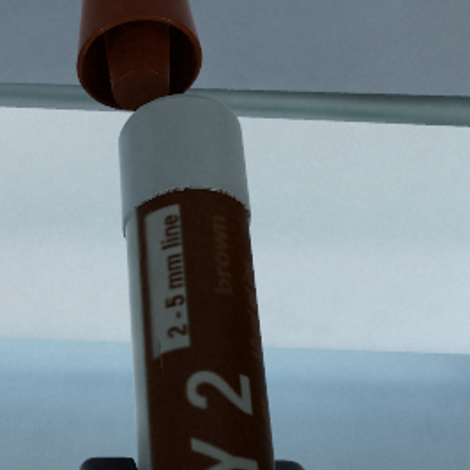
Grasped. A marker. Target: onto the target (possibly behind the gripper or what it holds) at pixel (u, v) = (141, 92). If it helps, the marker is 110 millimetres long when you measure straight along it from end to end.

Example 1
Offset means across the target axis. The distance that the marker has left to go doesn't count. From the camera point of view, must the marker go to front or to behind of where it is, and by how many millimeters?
To front, 1.7 mm
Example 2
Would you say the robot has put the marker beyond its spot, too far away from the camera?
Yes
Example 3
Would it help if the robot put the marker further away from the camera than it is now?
No
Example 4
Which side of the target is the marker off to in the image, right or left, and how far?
Right, 4.8 mm
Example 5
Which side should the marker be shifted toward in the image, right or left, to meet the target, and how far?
Left, 4.8 mm
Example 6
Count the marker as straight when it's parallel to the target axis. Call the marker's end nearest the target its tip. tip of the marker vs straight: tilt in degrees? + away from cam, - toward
-4°
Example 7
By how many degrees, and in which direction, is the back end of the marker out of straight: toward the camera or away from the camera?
4°, away from the camera
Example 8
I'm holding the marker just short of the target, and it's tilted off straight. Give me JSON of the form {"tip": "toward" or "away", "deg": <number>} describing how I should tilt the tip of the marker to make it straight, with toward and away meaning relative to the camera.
{"tip": "away", "deg": 4}
